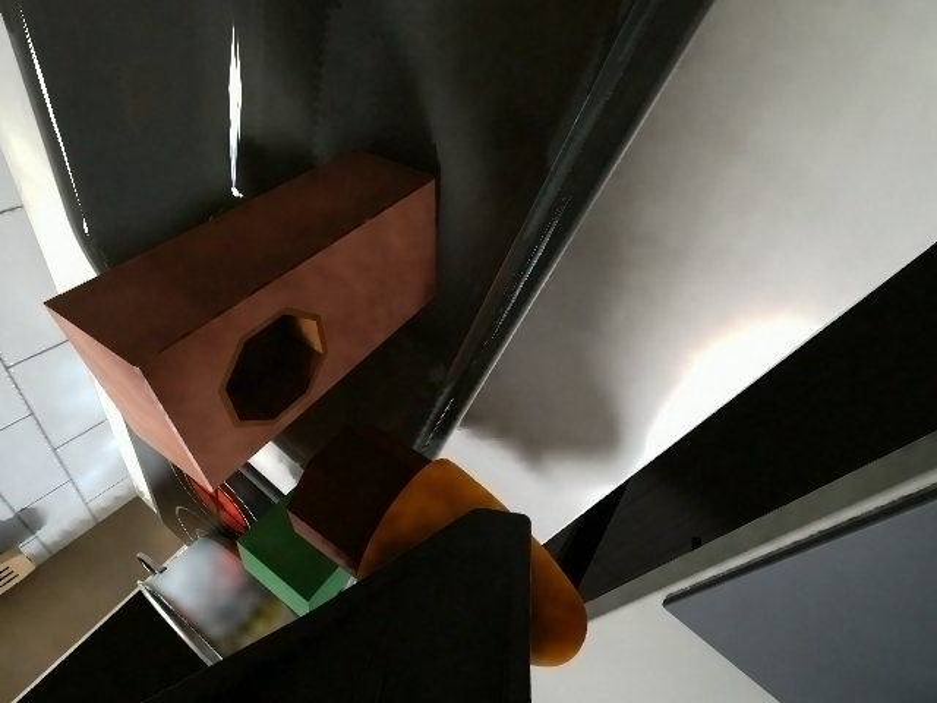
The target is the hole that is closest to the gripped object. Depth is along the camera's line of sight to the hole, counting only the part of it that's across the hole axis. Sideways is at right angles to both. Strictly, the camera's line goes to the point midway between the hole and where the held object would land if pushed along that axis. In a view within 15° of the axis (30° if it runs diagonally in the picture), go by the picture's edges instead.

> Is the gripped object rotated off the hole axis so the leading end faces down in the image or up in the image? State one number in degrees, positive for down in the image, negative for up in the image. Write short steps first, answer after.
Leading end at [333, 474]
50 mm back along its center line: [503, 589]
If it were straight, that would be at [503, 588]
The difference has a component of 1.3 px down in the image
At about 4.85 px/mm, that's 1.3 / 4.85 = 0.3 mm
Its rear end leans asin(0.3 / 50) = 0° that way
Answer: 0
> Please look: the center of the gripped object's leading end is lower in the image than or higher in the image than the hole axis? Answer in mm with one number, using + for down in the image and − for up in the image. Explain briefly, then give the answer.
Leading end at [333, 474], hole at [279, 369]
Gap along the axis ≈ 30.3 mm
Pushed straight in, it lands at [251, 420]
Its miss has a component of 57.7 px down in the image
Scale that way ≈ 3.78 px/mm
Offset = 57.7 / 3.78 = 15.3 mm
Answer: 15.3
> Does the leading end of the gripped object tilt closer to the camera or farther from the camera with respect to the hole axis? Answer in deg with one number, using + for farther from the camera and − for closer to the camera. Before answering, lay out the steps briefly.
If it were straight, the gripped object would be seen about 63° from end-on
It's seen about 64° from end-on
Its rear end leans 64 - 63 = 1° farther from the camera, so its leading end points closer to the camera
Answer: -1
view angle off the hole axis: 52°
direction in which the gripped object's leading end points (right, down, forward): [-0.84, -0.42, 0.35]
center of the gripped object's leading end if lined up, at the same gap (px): [362, 419]
